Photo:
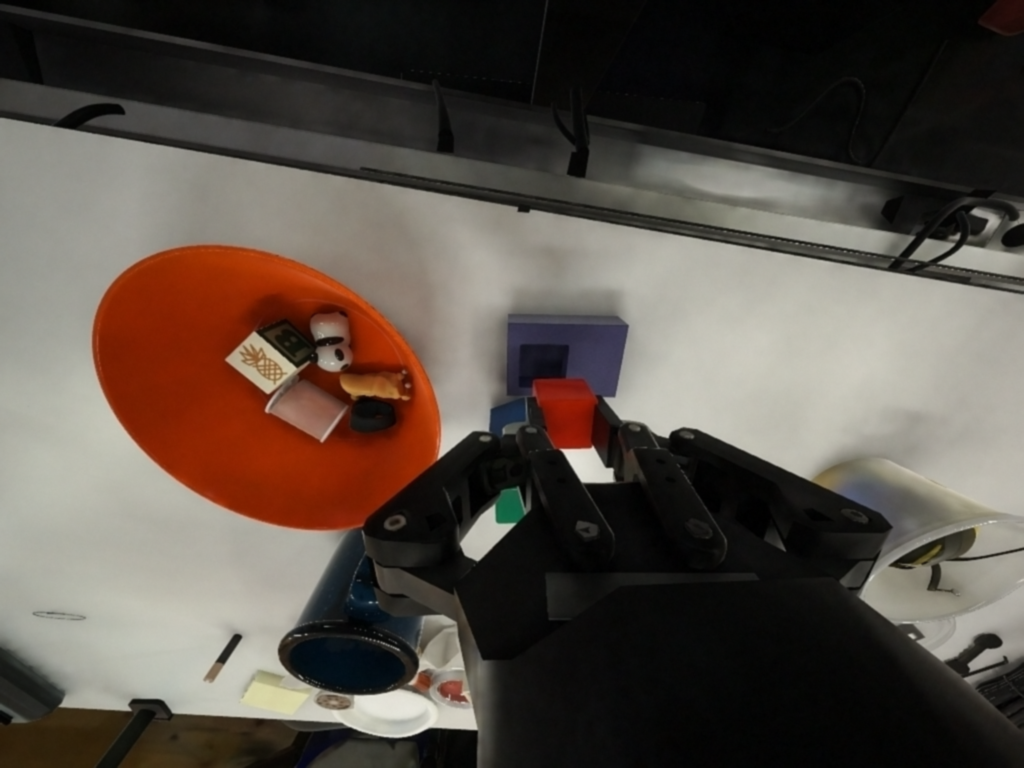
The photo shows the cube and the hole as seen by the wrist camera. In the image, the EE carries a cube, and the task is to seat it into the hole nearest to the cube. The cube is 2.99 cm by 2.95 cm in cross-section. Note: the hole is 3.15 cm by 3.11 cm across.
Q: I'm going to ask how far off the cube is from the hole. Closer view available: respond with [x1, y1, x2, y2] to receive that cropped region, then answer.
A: [470, 300, 610, 440]
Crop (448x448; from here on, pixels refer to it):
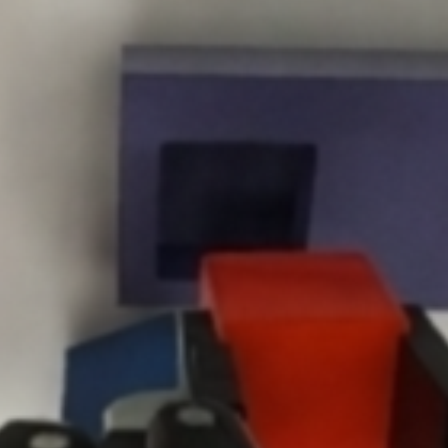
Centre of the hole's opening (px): [234, 213]
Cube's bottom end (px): [279, 323]
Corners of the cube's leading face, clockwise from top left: [200, 250], [366, 248], [352, 392], [197, 394]
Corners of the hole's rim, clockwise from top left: [159, 140], [318, 143], [303, 282], [155, 280]
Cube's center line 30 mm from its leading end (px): [309, 405]
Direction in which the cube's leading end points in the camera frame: [-0.03, -0.38, 0.92]
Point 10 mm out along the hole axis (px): [238, 234]
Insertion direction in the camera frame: [0.00, -0.44, 0.90]
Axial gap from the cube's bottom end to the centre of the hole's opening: 27.3 mm
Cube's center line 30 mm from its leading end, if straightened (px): [304, 416]
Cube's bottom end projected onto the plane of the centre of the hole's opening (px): [262, 259]

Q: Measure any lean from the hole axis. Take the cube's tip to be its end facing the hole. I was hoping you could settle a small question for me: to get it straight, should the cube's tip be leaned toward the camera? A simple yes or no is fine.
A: Yes

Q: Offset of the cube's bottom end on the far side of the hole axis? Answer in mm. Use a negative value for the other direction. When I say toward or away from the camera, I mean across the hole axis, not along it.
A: 11.7

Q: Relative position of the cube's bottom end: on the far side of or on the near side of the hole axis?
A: Far side

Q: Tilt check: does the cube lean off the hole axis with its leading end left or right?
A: Left

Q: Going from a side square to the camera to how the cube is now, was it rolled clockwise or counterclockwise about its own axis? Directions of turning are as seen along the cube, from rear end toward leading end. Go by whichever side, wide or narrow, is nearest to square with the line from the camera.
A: Clockwise
